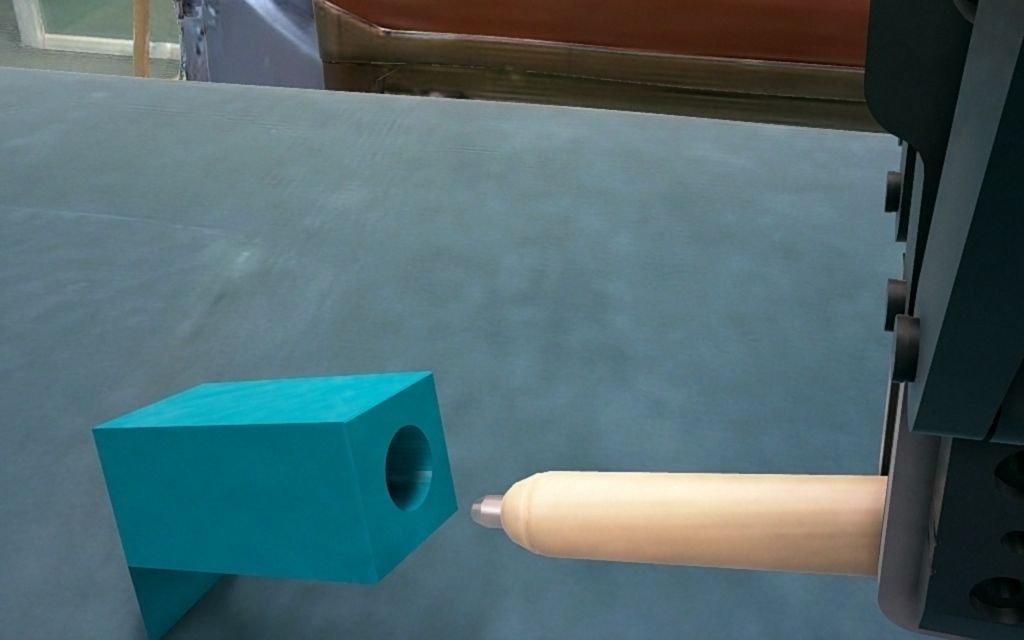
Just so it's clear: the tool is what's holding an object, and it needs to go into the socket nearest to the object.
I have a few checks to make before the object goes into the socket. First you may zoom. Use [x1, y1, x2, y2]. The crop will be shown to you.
[320, 110, 850, 640]
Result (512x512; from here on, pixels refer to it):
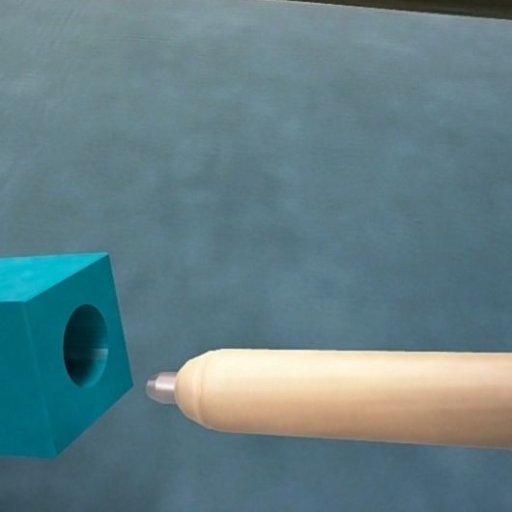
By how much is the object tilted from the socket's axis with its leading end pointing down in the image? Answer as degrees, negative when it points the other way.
-0.6
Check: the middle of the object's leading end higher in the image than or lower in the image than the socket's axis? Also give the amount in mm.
7 mm lower
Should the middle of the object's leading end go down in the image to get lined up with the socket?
no
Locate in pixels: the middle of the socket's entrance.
[86, 345]
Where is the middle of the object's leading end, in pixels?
[149, 387]
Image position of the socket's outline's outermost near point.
[63, 344]
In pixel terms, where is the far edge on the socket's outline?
[108, 346]
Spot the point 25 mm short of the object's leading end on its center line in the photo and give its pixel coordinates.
[293, 392]
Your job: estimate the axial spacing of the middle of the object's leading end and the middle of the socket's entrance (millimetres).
12
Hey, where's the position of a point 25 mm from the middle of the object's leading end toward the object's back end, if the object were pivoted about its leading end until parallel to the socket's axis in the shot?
[293, 390]
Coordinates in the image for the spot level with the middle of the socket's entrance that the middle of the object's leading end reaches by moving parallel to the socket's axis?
[85, 385]
